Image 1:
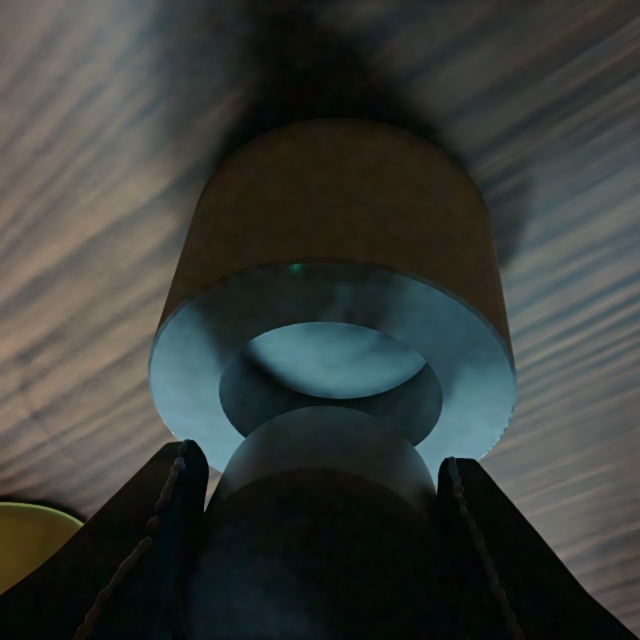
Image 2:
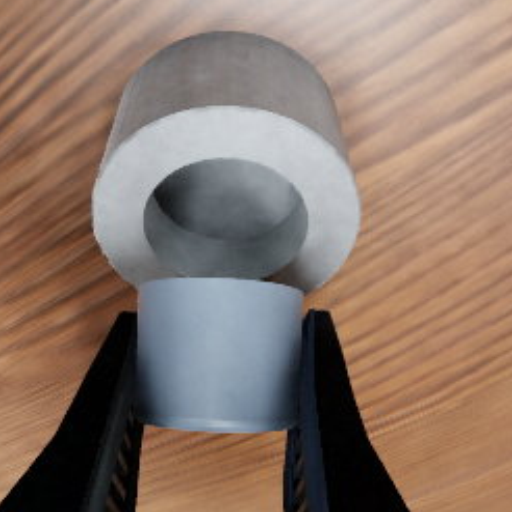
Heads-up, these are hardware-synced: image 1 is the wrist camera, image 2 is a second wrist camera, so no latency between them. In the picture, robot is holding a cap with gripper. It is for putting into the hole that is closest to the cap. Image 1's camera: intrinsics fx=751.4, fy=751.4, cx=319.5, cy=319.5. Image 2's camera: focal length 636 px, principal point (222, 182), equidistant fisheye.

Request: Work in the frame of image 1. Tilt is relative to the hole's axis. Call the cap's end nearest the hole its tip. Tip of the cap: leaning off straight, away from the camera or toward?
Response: Away
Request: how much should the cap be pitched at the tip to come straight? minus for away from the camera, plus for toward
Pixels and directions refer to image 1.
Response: +34.9°
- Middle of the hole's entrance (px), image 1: (329, 402)
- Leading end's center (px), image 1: (326, 513)
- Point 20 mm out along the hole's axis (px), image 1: (321, 508)
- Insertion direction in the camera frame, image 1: [0.07, -0.69, 0.72]
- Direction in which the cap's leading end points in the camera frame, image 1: [0.06, -0.15, 0.99]
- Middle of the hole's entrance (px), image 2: (225, 226)
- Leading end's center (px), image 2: (220, 292)
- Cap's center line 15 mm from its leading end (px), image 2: (217, 368)
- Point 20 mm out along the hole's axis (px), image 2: (224, 291)
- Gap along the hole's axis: 20.6 mm
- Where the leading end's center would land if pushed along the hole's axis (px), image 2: (222, 225)
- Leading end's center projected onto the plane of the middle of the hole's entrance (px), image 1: (334, 403)
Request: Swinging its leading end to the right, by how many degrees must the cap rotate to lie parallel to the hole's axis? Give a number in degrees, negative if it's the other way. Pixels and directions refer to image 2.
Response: -1.2
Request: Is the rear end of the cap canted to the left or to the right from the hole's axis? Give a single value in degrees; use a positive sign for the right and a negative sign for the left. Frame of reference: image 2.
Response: -1.2
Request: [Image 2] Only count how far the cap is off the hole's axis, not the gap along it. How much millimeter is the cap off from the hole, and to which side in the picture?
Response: 0.7 mm to the left
